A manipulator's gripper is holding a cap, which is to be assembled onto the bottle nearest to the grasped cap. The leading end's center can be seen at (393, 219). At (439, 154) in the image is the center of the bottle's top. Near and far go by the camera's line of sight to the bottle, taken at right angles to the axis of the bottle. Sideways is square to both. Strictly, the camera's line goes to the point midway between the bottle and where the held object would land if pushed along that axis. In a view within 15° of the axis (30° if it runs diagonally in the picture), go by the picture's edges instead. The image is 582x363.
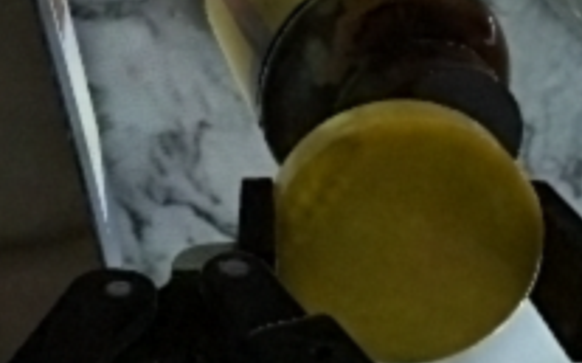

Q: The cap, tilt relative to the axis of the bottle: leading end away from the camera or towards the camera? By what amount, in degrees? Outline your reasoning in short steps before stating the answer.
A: Leading end at (393, 219)
10 mm back along its center line: (401, 242)
If it were straight, that would be at (411, 247)
The difference has a component of 9.1 px towards the camera
At about 3.57 px/mm, that's 9.1 / 3.57 = 2.5 mm
Its tail end leans asin(2.5 / 10) = 14° that way, so its leading end points away from the camera
=> 14° away
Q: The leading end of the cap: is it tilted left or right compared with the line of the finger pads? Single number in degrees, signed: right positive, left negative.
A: +1
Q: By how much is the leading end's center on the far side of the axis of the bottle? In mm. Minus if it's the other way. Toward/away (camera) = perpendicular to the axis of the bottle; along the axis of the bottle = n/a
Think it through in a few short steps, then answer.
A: Leading end at (393, 219), bottle at (439, 154)
Gap along the axis ≈ 30.5 mm
Pushed straight on, it lands at (347, 150)
Its miss has a component of 57.1 px towards the camera
Scale that way ≈ 3.01 px/mm
Offset = 57.1 / 3.01 = 19.0 mm
=> -19.0
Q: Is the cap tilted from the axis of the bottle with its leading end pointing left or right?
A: right
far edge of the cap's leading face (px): (460, 310)
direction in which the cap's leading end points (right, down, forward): [0.03, -0.28, 0.96]
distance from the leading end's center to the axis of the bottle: 26.5 mm
